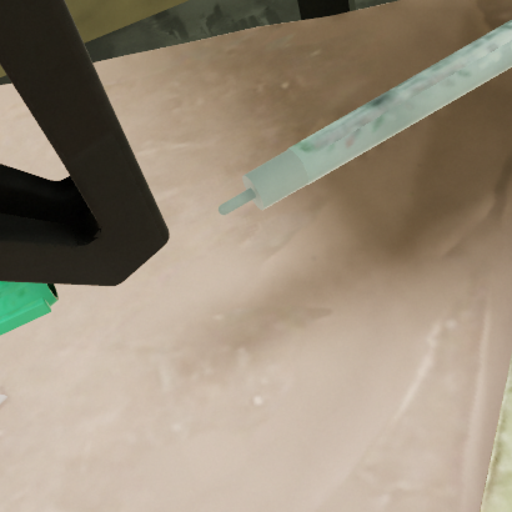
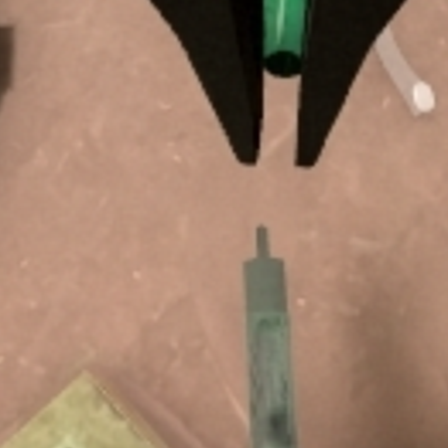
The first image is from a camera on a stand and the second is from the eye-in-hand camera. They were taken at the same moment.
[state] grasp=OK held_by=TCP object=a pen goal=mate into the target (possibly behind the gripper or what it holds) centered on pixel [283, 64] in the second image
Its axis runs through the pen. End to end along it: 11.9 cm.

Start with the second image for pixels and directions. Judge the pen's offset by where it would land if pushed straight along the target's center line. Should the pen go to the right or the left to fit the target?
It should go to the right.
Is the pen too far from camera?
Yes
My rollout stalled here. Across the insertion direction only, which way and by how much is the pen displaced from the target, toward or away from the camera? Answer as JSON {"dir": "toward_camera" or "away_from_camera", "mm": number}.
{"dir": "away_from_camera", "mm": 1.7}
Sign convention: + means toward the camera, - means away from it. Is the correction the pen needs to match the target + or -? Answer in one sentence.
The correction is +.
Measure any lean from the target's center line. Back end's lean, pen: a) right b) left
a
